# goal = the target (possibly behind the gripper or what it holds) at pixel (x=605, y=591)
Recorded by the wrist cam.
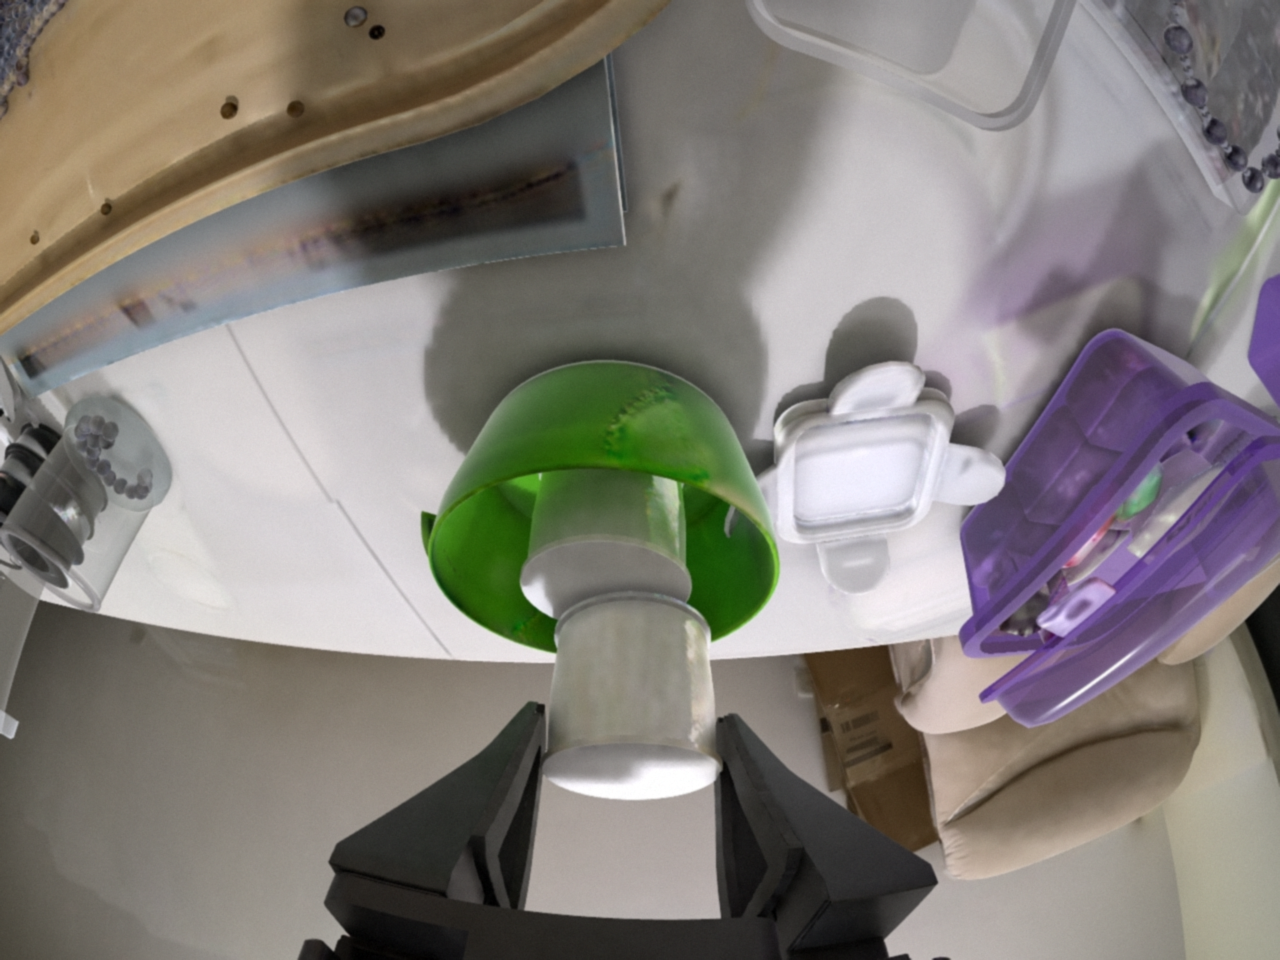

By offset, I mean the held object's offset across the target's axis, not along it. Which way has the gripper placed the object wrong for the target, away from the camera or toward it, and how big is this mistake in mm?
Away from the camera, 21.4 mm.
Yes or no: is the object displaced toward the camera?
No
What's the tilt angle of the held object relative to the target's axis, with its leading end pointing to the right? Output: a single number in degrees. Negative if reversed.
0
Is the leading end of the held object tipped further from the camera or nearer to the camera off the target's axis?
Further
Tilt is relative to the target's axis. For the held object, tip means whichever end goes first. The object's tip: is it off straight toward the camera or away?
Away, by 7°.
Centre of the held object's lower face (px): (632,637)
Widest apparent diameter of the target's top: 172 px
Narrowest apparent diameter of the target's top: 90 px
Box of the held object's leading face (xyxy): [555, 590, 710, 675]
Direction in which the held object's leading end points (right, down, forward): [0.00, -0.65, 0.76]
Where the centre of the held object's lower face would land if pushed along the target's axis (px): (632,626)
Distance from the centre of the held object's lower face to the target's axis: 2.31 cm
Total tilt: 7 degrees
